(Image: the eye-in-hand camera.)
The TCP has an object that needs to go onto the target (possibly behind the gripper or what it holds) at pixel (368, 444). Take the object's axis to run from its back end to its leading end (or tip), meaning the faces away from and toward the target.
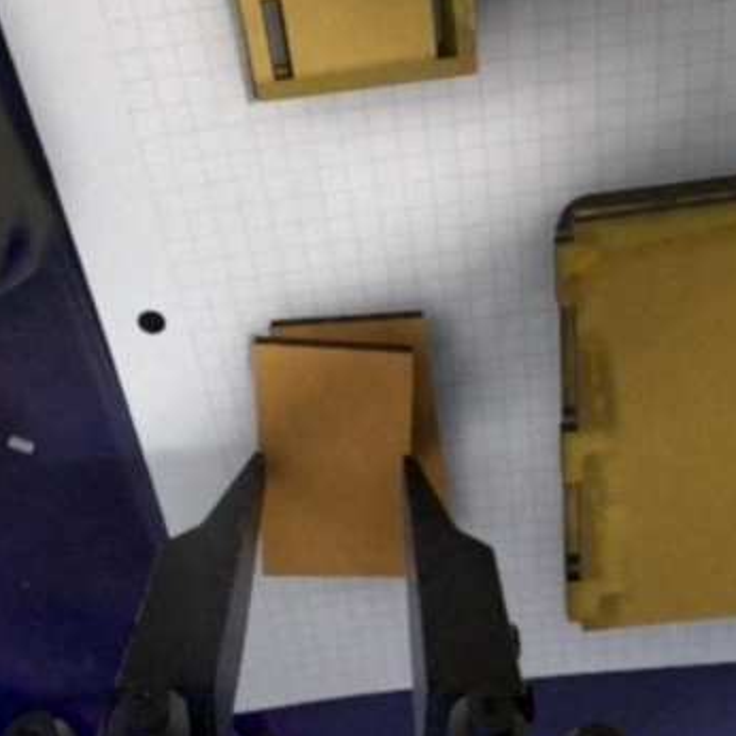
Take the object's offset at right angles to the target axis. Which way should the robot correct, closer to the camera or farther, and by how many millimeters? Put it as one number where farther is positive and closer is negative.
-3.7 mm
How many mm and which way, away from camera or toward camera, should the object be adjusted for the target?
3.7 mm toward the camera.
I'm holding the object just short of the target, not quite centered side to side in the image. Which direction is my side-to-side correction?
Rightward.
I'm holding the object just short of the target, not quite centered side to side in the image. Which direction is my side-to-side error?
Leftward.
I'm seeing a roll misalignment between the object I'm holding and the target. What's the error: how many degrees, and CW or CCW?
8° CW
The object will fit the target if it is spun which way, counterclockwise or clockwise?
counterclockwise
